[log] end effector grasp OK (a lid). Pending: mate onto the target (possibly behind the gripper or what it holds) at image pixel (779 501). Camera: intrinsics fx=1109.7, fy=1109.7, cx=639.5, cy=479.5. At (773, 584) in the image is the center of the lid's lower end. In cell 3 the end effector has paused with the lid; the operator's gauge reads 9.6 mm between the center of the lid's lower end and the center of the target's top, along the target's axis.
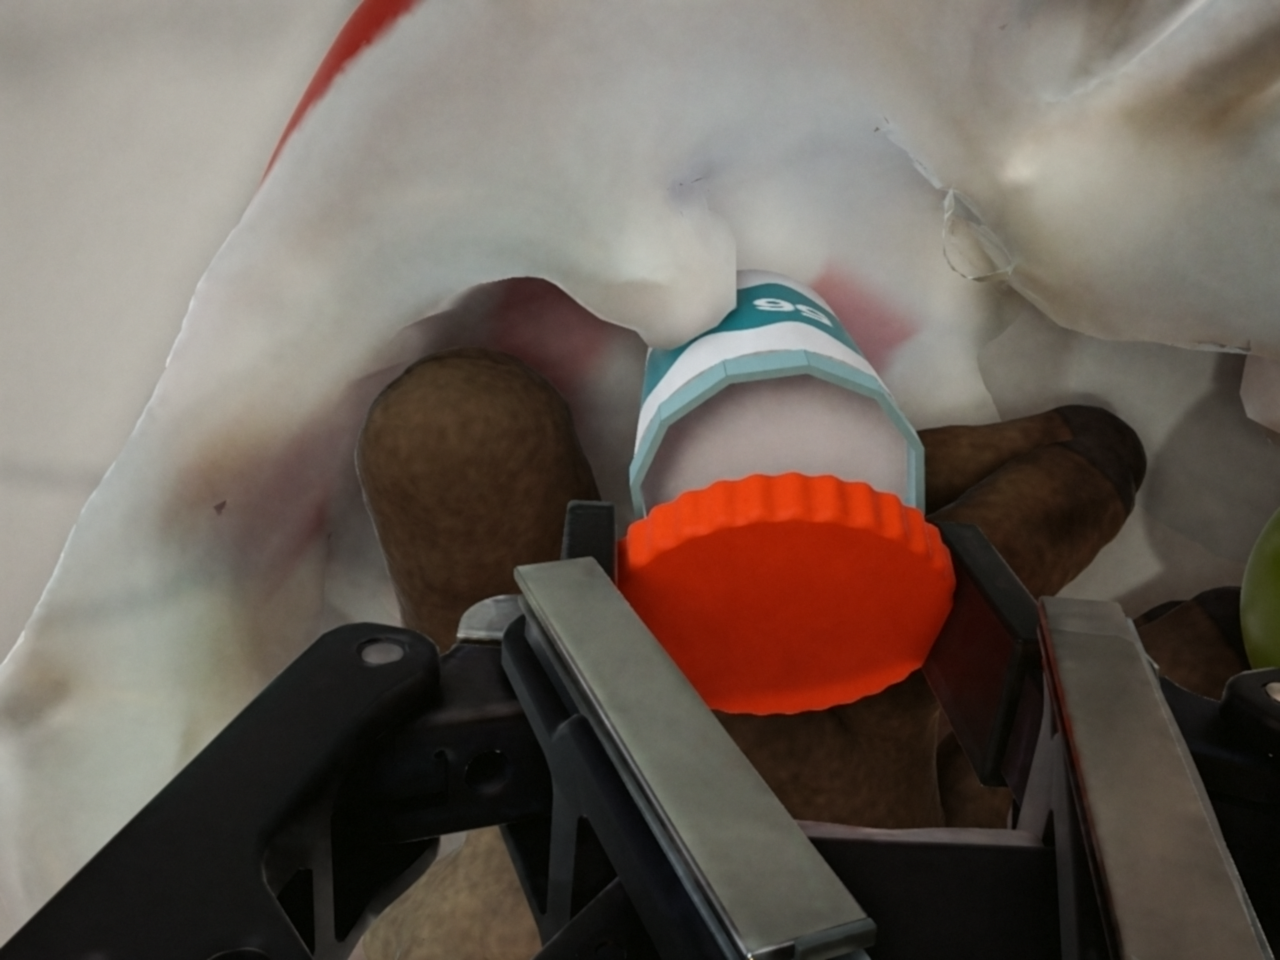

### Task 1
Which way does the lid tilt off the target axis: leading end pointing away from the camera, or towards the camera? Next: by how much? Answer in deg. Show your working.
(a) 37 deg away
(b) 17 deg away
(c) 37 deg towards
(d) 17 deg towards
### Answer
If it were straight, the lid would be seen about 37° from end-on
It's seen about 54° from end-on
Its rear end leans 54 - 37 = 17° away from the camera, so its leading end points towards the camera
=> d
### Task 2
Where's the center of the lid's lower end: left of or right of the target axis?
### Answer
left
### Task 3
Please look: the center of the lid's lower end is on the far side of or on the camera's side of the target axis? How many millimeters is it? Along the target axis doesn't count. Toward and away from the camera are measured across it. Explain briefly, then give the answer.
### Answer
Leading end at (773, 584), target at (779, 501)
Gap along the axis ≈ 9.6 mm
Pushed straight on, it lands at (766, 548)
Its miss has a component of 43.8 px away from the camera
Scale that way ≈ 5.37 px/mm
Offset = 43.8 / 5.37 = 8.2 mm
=> far side, 8.2 mm
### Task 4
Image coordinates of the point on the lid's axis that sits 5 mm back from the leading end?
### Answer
(776, 612)
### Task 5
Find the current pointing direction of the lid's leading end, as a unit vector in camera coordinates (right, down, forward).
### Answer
[0.00, -0.75, 0.66]
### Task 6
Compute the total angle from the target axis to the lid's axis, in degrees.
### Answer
18 deg
